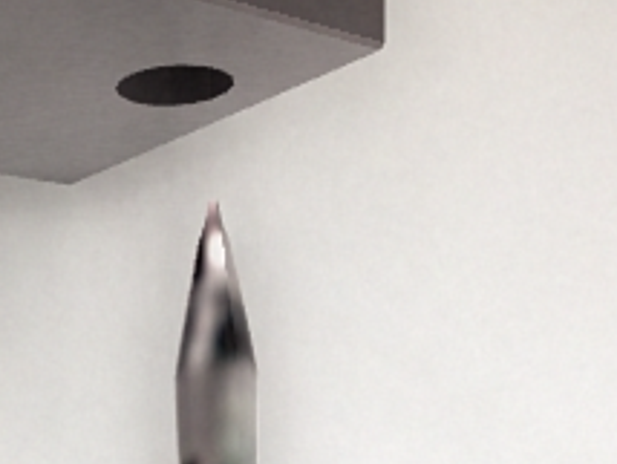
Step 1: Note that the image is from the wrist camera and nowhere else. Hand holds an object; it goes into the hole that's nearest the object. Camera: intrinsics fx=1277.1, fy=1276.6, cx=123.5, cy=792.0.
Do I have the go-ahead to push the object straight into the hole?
Not yet. Shift the object 4 mm left and 10 mm toward the camera. Then push it straight in.
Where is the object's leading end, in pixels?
[213, 201]
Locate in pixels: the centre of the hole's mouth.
[174, 86]
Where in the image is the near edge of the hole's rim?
[173, 64]
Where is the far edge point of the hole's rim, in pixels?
[176, 105]
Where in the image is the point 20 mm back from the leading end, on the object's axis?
[215, 383]
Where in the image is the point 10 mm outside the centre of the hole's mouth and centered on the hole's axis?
[177, 187]
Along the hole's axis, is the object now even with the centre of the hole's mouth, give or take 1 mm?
no
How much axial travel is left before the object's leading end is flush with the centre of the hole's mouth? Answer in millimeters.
9 mm
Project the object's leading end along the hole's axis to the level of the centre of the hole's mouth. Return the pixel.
[211, 115]
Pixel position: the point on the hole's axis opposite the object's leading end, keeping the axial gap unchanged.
[177, 179]
